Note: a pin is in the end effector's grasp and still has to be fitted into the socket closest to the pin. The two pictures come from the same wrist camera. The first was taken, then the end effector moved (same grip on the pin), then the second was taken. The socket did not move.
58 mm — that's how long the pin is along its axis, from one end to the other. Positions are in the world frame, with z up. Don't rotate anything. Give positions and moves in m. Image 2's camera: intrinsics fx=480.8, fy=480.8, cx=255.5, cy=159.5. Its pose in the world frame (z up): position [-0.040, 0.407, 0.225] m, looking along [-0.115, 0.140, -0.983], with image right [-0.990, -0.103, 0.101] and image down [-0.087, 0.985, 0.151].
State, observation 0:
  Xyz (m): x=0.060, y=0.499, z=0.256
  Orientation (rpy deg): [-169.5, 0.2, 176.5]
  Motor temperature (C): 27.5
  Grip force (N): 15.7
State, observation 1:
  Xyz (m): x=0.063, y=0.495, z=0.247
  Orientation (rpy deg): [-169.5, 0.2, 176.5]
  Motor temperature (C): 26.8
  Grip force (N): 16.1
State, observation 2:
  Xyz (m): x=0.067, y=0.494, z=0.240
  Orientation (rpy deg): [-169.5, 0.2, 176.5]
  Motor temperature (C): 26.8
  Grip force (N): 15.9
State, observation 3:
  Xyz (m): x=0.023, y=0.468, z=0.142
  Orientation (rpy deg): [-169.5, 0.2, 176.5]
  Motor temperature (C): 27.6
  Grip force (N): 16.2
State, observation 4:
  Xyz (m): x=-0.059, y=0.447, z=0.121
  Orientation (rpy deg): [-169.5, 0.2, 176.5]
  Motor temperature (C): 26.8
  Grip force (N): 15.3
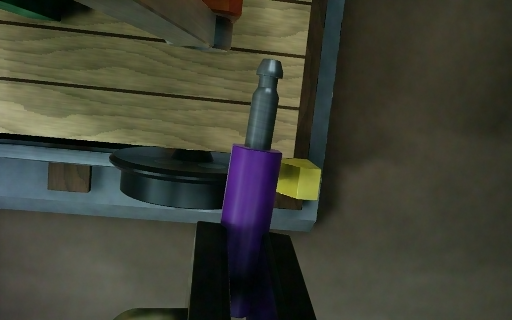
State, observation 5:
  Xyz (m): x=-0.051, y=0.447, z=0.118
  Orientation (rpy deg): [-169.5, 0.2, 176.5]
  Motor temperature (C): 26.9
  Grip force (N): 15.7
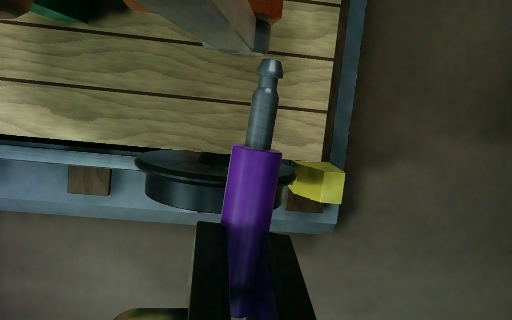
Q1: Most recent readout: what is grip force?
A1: 15.7 N

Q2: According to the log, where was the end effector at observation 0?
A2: x=0.060, y=0.499, z=0.256

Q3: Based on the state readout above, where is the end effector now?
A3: x=-0.051, y=0.447, z=0.118
